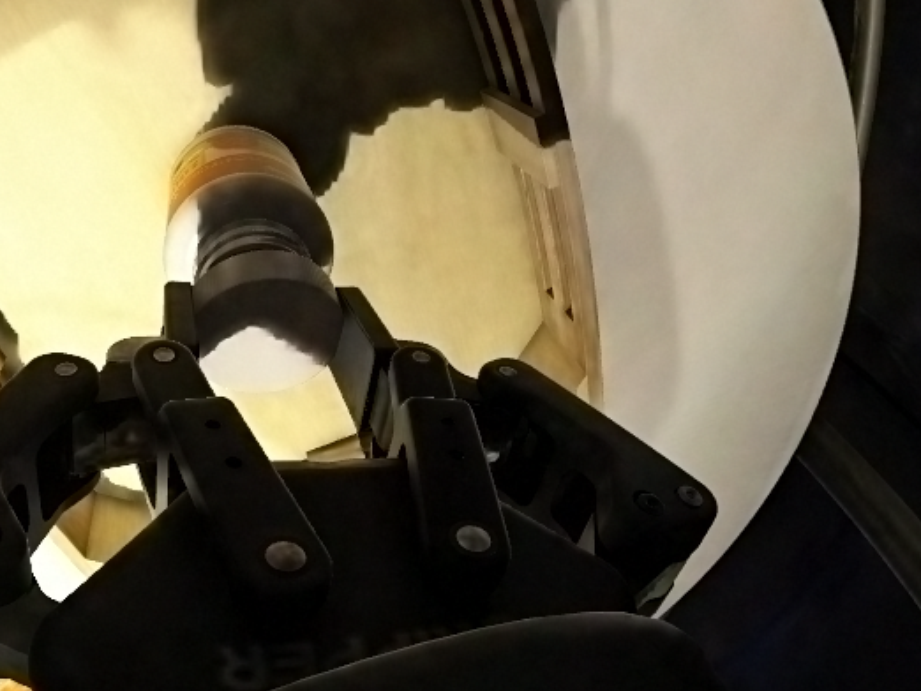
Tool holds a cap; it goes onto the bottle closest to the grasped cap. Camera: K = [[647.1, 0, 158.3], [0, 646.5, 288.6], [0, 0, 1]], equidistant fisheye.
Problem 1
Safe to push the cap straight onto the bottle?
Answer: Not yet. Swing the cap's rear end 11 degrees towards the camera, pivoting on its leading end. Move the cap 5.3 mm away from the camera. Then guide it straight on.
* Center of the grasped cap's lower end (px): (261, 312)
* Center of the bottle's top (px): (257, 298)
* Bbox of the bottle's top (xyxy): [197, 243, 315, 348]
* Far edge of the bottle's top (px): (267, 347)
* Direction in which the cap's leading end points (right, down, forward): [0.00, -0.63, 0.78]
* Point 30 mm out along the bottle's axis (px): (268, 355)
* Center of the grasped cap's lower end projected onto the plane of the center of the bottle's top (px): (255, 282)
